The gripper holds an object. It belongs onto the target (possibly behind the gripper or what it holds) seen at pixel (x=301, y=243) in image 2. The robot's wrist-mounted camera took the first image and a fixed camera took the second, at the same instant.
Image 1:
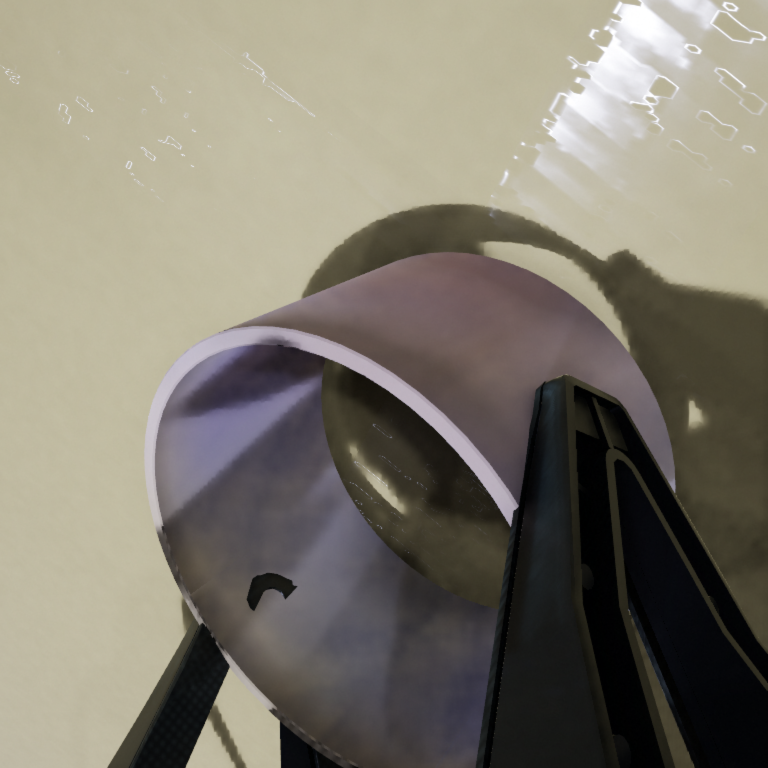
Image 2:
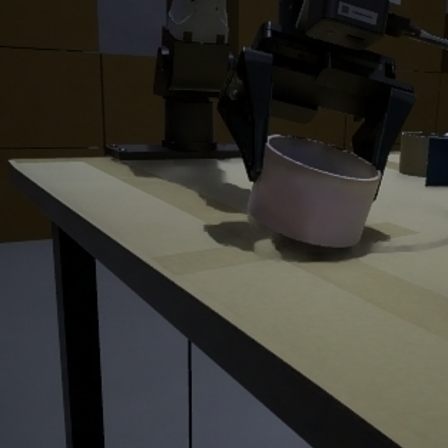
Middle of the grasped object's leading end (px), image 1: (467, 450)
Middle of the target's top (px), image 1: (489, 409)
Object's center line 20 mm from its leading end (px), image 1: (414, 495)
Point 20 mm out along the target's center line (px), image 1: (468, 454)
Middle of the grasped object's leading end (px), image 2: (304, 221)
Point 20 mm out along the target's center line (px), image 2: (302, 216)
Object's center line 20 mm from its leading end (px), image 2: (312, 194)
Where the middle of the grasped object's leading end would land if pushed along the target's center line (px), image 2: (303, 243)
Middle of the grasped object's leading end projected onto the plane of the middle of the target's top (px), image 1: (483, 414)

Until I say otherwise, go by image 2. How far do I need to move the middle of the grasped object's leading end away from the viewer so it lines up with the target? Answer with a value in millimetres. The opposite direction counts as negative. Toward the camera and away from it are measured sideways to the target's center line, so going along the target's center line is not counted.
-1

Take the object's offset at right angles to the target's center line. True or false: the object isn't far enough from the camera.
False

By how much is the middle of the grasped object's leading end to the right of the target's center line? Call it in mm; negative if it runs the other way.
2

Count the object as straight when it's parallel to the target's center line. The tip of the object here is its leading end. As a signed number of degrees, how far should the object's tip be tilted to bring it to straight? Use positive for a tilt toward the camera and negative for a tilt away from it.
+7°

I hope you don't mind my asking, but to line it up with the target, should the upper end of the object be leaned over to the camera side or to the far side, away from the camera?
Far side

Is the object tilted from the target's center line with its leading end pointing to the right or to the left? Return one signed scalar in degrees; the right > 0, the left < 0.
-14

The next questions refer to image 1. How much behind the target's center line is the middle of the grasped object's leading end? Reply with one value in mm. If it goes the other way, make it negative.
2
